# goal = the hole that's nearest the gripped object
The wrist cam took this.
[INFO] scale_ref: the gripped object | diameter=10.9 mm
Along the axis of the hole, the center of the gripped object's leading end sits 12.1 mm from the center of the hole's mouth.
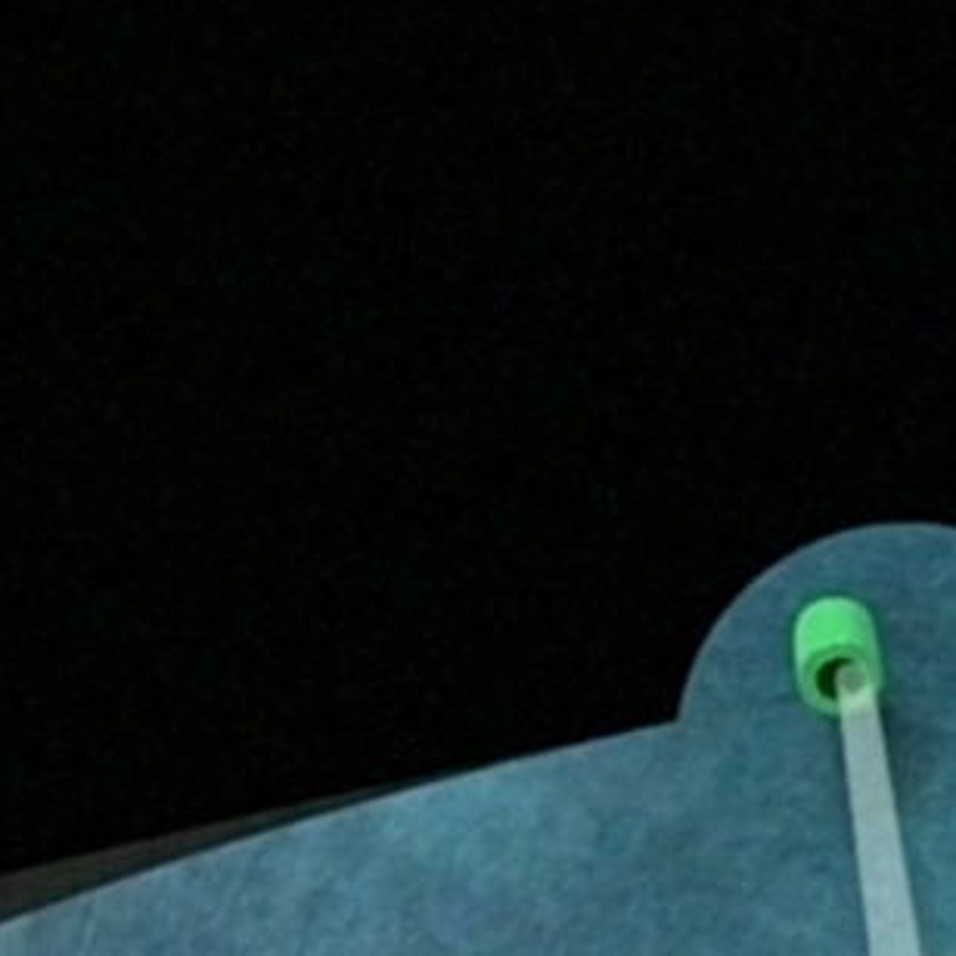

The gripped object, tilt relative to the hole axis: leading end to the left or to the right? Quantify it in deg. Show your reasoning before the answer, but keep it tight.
Leading end at (853, 676)
50 mm back along its center line: (869, 780)
If it were straight, that would be at (869, 779)
The difference has a component of 0.4 px to the left
At about 3.79 px/mm, that's 0.4 / 3.79 = 0.1 mm
Its rear end leans asin(0.1 / 50) = 0° that way
Answer: 0 deg

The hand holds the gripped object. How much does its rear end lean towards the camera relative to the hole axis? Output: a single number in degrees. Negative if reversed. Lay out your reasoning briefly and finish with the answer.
If it were straight, the gripped object would be seen about 33° from end-on
It's seen about 34° from end-on
Its rear end leans 34 - 33 = 1° further from the camera, so its leading end points nearer to the camera
Answer: -1

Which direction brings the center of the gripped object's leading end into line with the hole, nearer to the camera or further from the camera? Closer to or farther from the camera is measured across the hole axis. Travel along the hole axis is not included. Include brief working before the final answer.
Leading end at (853, 676), hole at (840, 678)
Gap along the axis ≈ 12.1 mm
Pushed straight in, it lands at (850, 656)
Its miss has a component of 20.9 px nearer to the camera
Scale that way ≈ 2.6 px/mm
Offset = 20.9 / 2.6 = 8.0 mm
Answer: Further
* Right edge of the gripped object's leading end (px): (871, 674)
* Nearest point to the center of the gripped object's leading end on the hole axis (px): (843, 699)
